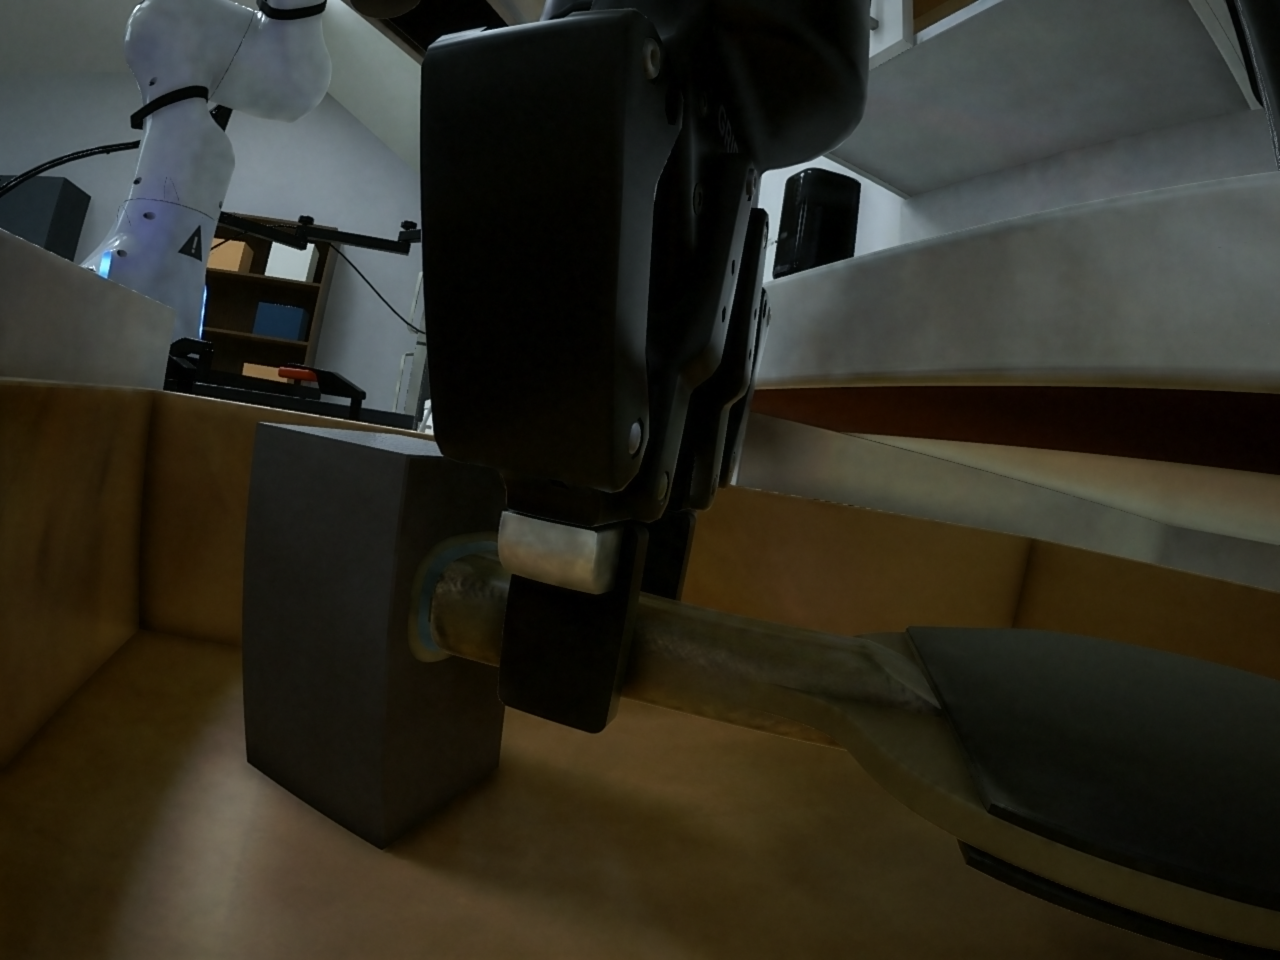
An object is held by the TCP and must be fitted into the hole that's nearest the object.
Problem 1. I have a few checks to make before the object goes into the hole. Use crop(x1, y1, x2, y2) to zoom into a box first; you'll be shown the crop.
crop(240, 100, 1030, 890)
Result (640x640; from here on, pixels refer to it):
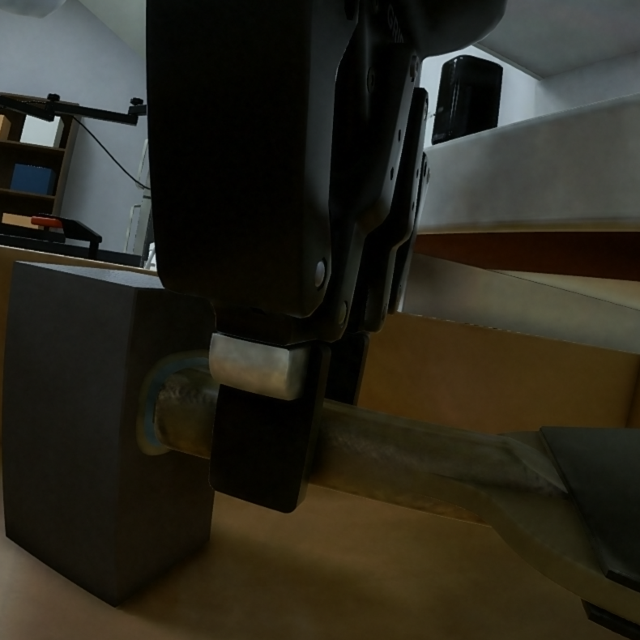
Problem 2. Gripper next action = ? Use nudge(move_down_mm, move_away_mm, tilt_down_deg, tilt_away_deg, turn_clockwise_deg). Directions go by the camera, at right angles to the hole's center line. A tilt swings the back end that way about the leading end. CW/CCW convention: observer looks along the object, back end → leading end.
nudge(-0.3, 0.1, 1, 0, 0)
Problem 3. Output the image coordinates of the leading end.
(185, 401)
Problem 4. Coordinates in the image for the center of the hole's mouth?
(183, 400)
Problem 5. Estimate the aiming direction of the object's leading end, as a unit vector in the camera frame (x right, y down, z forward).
[-0.94, -0.17, 0.30]
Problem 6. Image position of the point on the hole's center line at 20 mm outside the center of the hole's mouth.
(245, 419)
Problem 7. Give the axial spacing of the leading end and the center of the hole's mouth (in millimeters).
0.9
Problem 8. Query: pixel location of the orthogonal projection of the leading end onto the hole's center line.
(186, 401)
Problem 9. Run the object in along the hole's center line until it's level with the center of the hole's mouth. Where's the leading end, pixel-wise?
(183, 401)
